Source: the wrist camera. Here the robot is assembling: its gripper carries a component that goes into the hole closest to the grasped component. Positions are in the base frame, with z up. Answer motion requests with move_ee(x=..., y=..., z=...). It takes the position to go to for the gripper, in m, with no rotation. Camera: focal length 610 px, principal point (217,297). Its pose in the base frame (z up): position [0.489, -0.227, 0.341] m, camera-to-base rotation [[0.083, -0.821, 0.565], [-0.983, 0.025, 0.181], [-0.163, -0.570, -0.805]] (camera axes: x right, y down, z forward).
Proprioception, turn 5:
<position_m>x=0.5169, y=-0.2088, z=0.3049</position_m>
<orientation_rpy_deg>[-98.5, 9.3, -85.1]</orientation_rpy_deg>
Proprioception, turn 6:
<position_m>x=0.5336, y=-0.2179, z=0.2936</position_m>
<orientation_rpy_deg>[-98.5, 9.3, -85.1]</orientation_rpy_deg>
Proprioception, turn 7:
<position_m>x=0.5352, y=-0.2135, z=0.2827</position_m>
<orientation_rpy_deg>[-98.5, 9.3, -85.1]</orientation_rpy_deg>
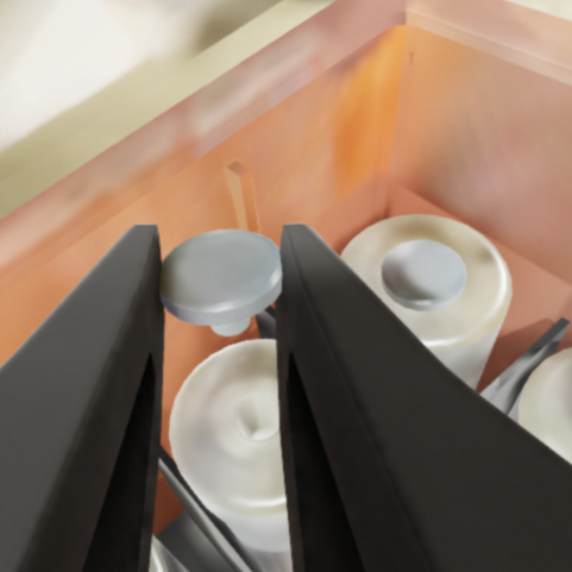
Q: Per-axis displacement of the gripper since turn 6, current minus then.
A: x=0.0016, y=0.0044, z=-0.0109
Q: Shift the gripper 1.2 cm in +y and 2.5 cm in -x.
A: move_ee(x=0.5102, y=-0.2015, z=0.2827)
